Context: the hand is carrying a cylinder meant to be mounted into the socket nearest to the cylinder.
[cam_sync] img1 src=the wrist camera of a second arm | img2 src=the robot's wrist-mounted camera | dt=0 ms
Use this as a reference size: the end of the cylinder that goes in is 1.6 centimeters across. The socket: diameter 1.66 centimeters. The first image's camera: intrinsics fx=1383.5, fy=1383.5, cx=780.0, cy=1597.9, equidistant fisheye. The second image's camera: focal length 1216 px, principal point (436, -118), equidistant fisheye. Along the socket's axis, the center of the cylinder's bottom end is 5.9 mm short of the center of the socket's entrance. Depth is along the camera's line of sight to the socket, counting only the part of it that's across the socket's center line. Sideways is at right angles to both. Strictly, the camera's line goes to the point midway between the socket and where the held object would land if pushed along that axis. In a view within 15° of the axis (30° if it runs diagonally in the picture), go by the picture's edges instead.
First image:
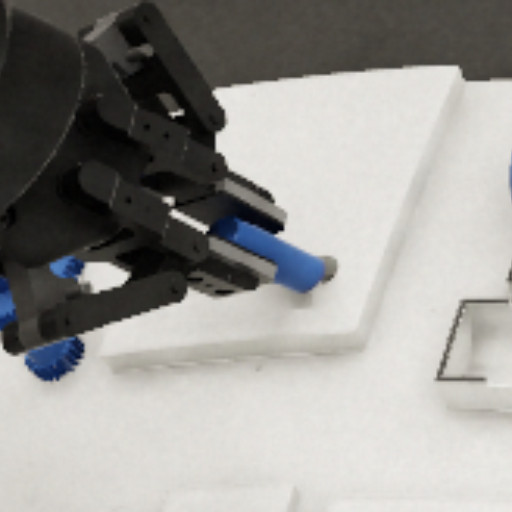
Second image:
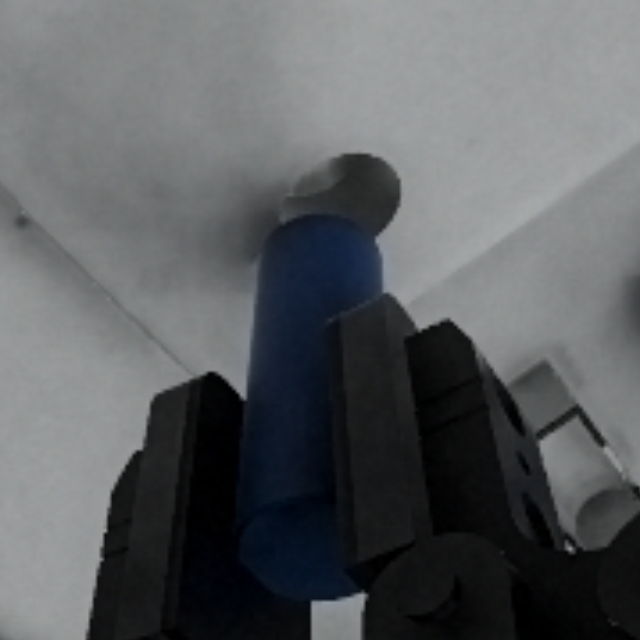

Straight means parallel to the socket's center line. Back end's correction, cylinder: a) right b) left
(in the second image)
a
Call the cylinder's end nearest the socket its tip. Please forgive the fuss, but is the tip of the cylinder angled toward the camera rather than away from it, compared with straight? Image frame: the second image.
No
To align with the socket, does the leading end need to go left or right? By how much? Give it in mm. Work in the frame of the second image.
right, 6.1 mm
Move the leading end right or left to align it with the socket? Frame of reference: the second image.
right
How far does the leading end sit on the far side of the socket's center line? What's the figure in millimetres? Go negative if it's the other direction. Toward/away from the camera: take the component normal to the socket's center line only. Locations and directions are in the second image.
1.3
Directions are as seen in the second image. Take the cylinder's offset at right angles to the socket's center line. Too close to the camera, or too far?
Too far.
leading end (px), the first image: (308, 275)
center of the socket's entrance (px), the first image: (316, 271)
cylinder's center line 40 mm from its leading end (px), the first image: (238, 243)
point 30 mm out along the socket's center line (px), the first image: (290, 227)
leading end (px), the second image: (320, 262)
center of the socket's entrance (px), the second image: (342, 206)
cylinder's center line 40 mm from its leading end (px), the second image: (318, 482)
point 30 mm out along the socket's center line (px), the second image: (434, 358)
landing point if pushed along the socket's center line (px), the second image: (305, 235)
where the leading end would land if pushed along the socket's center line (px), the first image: (313, 283)
